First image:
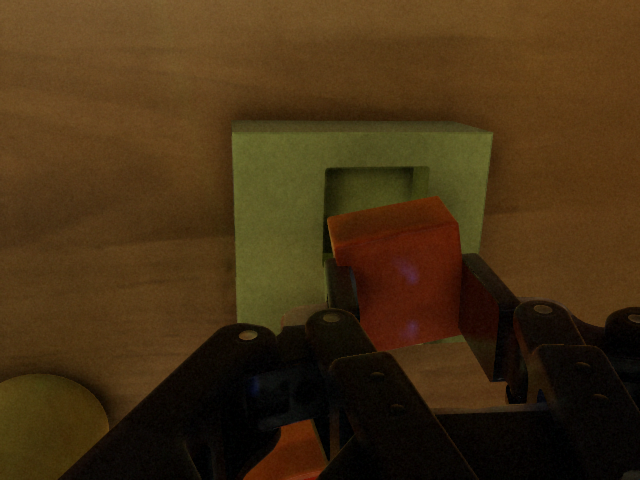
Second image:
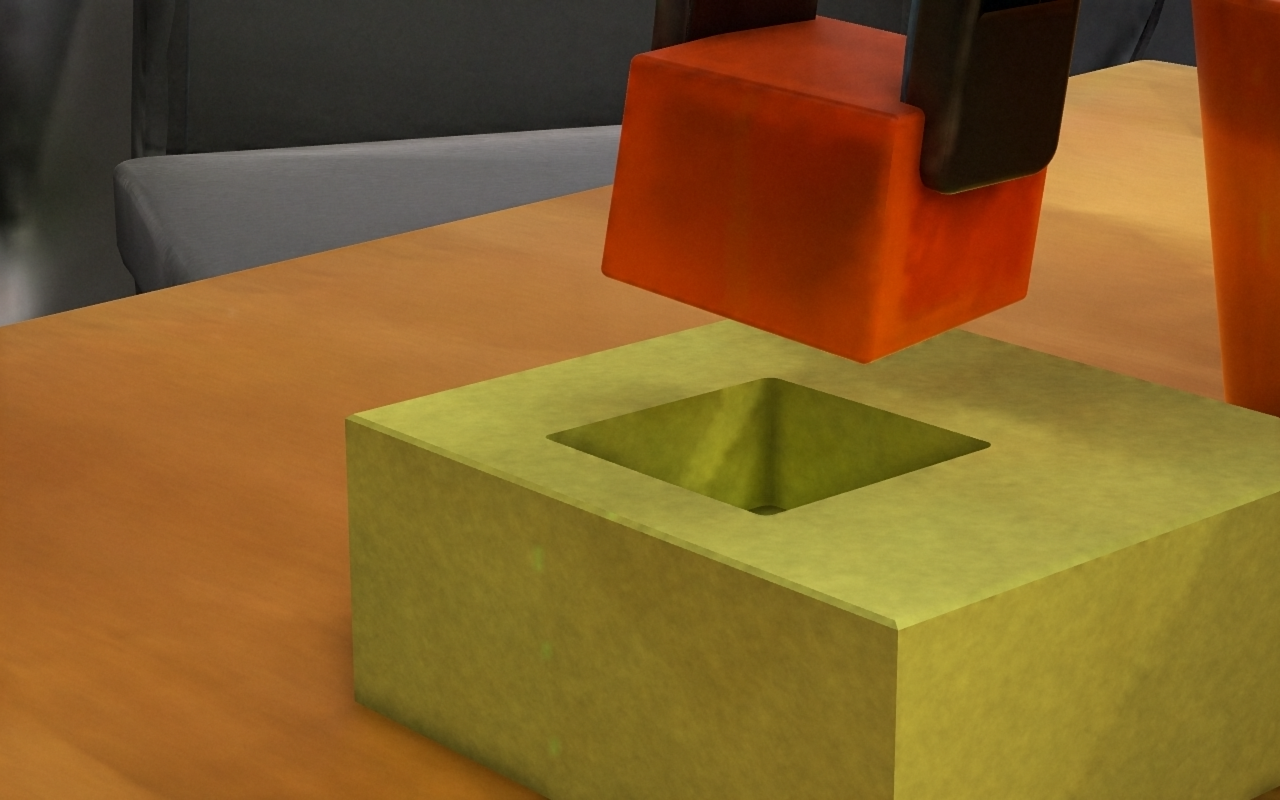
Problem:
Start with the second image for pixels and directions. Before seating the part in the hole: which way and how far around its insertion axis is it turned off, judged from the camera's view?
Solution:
counterclockwise 12°
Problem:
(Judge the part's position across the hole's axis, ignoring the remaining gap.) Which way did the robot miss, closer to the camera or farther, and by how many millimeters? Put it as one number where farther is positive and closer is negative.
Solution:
+6.8 mm
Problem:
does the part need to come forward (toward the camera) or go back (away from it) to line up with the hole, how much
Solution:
forward, 6.8 mm
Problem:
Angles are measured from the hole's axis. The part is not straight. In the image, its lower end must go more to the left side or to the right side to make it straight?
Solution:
right
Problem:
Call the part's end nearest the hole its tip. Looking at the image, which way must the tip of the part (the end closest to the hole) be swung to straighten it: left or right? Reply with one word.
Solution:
right
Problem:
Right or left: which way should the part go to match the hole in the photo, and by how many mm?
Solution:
Left, 5.3 mm
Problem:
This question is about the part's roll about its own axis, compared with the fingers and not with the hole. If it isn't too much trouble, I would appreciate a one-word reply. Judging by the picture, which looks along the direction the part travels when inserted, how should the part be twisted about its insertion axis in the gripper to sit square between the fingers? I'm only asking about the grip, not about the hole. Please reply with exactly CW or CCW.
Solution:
CW
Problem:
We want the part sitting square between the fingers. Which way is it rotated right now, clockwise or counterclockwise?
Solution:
Right now it's rotated counterclockwise, by 9°.
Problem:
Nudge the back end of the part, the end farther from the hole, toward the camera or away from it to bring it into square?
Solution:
Away from it
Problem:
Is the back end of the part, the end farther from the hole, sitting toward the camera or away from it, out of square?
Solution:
Toward the camera
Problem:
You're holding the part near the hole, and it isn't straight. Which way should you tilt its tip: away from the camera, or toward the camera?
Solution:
toward
